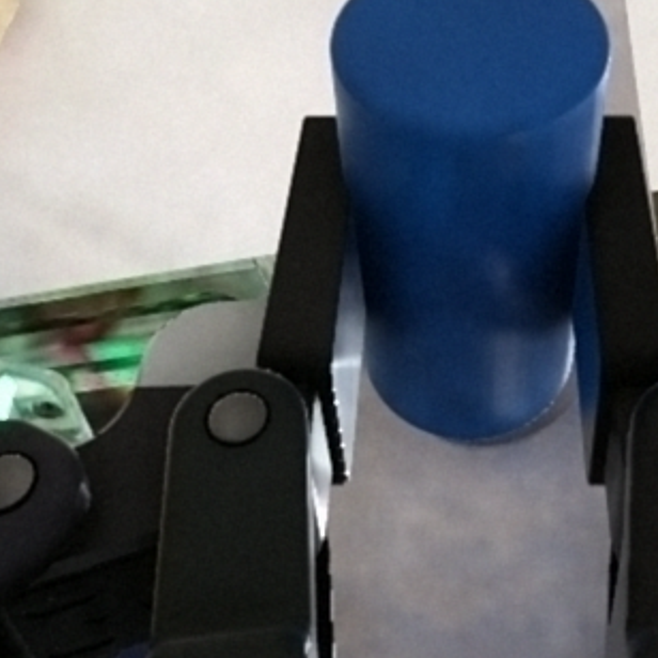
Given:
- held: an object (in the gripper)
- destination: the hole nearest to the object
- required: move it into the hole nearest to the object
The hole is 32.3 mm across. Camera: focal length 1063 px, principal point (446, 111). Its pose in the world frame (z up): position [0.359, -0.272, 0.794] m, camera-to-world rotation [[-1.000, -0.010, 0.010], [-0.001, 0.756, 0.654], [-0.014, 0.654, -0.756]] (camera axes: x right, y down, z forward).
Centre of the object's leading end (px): (467, 349)
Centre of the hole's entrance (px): (490, 354)
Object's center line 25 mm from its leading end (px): (468, 234)
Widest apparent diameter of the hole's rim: 205 px
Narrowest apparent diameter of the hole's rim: 167 px
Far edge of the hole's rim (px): (466, 279)
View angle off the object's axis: 33.4 degrees
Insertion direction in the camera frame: [0.20, 0.74, 0.64]
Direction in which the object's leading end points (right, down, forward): [0.01, 0.72, 0.69]
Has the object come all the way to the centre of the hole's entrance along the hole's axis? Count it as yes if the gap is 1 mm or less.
No
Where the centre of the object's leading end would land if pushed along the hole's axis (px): (489, 419)
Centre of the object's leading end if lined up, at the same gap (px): (469, 284)
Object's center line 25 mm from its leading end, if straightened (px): (429, 228)
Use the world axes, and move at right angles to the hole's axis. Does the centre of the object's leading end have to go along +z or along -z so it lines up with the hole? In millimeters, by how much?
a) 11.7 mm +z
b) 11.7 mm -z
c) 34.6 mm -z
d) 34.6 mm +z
b
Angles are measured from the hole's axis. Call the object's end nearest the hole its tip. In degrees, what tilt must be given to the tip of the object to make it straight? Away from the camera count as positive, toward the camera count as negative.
-5.6°
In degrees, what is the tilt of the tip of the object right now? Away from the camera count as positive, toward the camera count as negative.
+5.6°
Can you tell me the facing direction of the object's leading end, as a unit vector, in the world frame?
[-0.01, 1.00, -0.05]
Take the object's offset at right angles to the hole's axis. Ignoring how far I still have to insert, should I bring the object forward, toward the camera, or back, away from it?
I should bring it back.
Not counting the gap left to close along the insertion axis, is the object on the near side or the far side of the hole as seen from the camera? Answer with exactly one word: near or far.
near
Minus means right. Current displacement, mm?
3.0 mm
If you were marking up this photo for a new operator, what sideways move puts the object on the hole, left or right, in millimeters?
Right, 3.0 mm
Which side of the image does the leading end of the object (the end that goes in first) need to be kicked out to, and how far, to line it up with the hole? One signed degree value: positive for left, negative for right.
-10.0°
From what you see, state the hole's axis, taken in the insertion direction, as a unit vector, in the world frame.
[-0.20, 0.98, 0.00]
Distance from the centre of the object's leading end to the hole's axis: 11.7 mm
